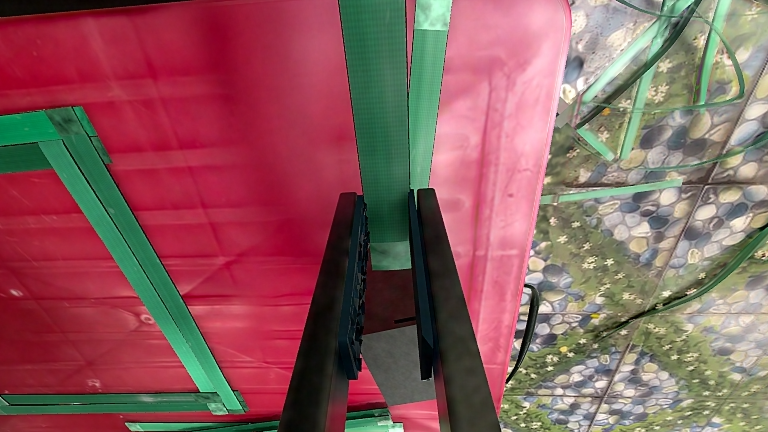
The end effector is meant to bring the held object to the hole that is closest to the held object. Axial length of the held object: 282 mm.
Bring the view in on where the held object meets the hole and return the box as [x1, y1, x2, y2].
[210, 140, 470, 400]
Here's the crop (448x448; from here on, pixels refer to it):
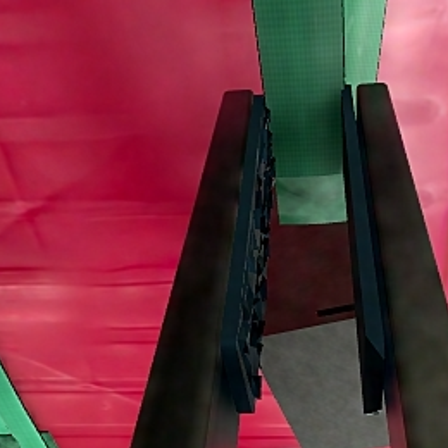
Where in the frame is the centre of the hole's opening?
(348, 308)
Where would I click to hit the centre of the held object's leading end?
(313, 221)
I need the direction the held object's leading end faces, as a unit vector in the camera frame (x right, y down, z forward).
[0.07, 0.82, 0.57]
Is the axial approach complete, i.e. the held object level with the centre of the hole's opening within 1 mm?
no
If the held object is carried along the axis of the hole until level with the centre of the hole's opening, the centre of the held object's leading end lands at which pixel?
(344, 301)
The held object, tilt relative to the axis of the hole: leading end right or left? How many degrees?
12° left
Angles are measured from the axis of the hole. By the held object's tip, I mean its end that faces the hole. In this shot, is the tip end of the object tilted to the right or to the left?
It's tilted to the left.
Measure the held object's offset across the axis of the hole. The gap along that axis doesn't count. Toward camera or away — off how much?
2.6 mm away from the camera.
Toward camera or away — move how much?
2.6 mm toward the camera.
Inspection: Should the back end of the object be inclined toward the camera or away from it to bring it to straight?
The back end should be inclined 10° away from the camera.
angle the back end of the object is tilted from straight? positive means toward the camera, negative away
+10°
